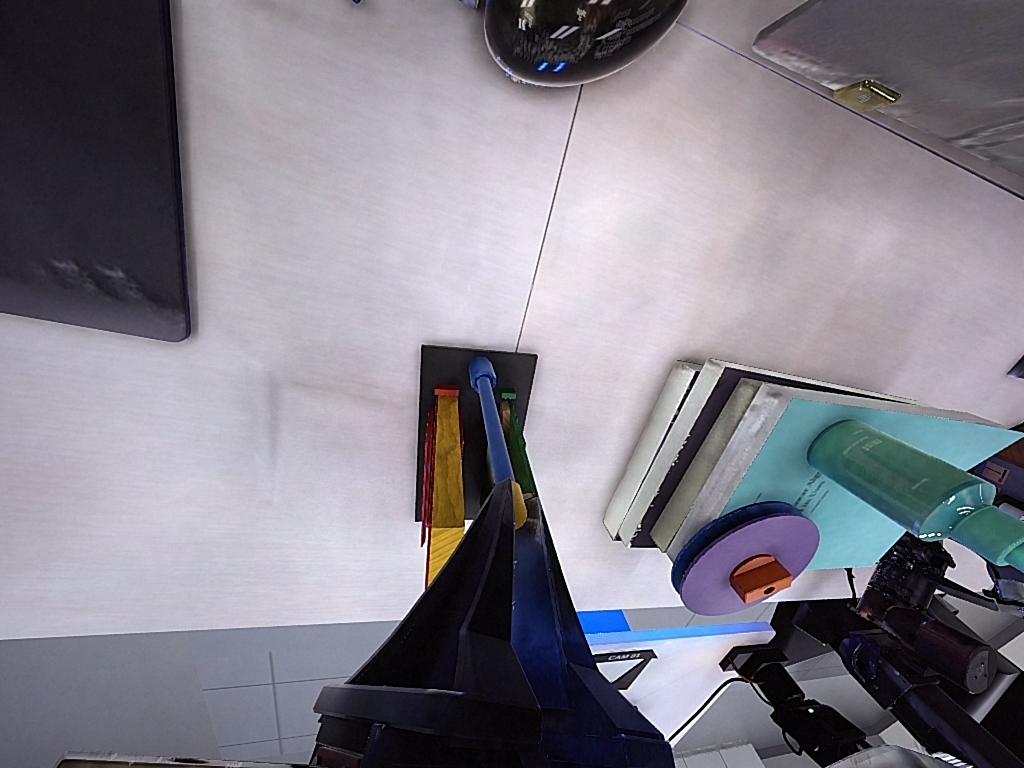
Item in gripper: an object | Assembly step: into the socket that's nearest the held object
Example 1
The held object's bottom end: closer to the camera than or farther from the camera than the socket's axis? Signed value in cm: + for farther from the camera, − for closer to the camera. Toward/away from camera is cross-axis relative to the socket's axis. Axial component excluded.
-0.18
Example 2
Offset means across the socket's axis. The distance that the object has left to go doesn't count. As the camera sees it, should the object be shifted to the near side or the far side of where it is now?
the far side
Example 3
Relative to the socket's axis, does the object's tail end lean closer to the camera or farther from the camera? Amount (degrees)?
farther, 1°
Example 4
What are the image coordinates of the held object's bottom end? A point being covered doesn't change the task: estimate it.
[483, 380]
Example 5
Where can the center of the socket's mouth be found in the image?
[483, 382]
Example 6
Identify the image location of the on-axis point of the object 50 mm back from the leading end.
[490, 416]
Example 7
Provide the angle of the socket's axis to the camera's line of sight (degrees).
26°
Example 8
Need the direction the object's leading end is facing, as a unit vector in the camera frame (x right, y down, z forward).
[-0.17, -0.45, 0.88]
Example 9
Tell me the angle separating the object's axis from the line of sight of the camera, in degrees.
27°
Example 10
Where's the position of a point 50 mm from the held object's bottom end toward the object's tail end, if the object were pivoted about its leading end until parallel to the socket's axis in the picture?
[491, 414]
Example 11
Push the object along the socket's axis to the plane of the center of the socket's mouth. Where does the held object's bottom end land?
[483, 380]
